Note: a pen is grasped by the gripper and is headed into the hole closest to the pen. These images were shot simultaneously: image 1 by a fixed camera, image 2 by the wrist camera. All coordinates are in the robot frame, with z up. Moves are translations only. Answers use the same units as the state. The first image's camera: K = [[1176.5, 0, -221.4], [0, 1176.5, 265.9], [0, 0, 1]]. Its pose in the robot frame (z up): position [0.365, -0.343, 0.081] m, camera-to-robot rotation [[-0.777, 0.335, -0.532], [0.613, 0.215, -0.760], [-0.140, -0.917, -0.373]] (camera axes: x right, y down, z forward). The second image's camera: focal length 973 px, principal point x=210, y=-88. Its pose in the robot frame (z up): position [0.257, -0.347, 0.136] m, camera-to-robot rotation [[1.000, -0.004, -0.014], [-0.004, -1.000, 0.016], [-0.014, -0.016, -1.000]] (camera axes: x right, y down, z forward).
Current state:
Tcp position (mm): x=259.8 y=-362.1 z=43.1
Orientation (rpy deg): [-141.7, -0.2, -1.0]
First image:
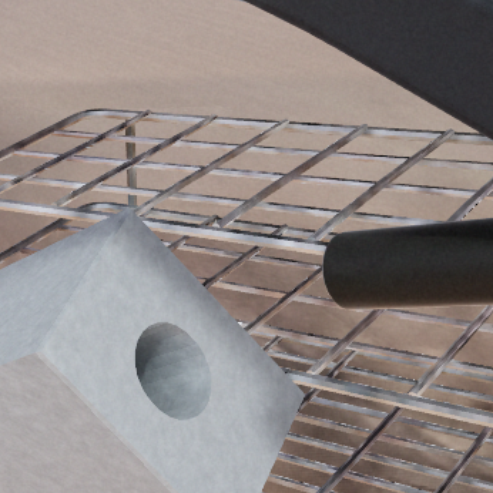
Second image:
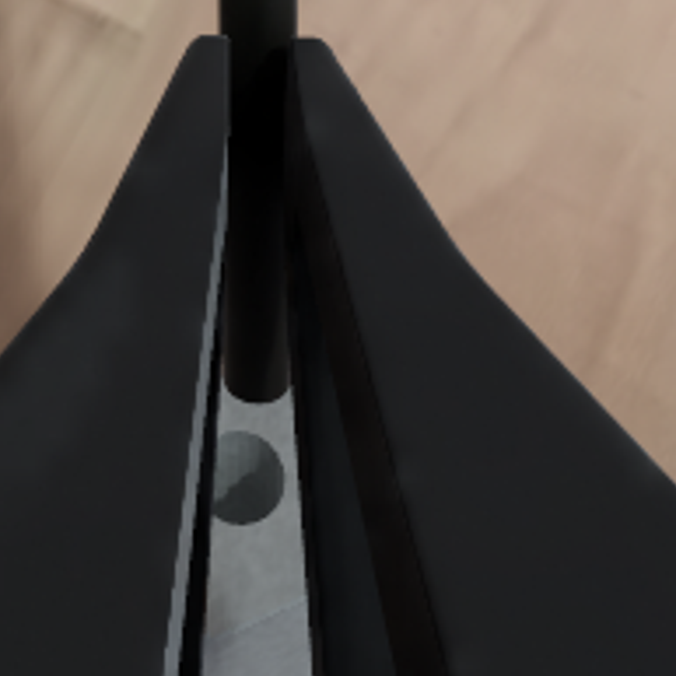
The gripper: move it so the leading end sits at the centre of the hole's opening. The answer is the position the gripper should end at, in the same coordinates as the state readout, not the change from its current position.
x=258.1 y=-382.7 z=24.7

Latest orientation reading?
[-141.7, -0.2, -1.0]

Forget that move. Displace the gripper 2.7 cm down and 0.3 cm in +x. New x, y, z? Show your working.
Now at x=259.8 y=-362.1 z=43.1
Move by x=3.0 y=0.0 z=-27.0
x: 259.8 + 3.0 = 262.8
y: -362.1 + 0.0 = -362.1
z: 43.1 - 27.0 = 16.1
=> x=262.8 y=-362.1 z=16.1
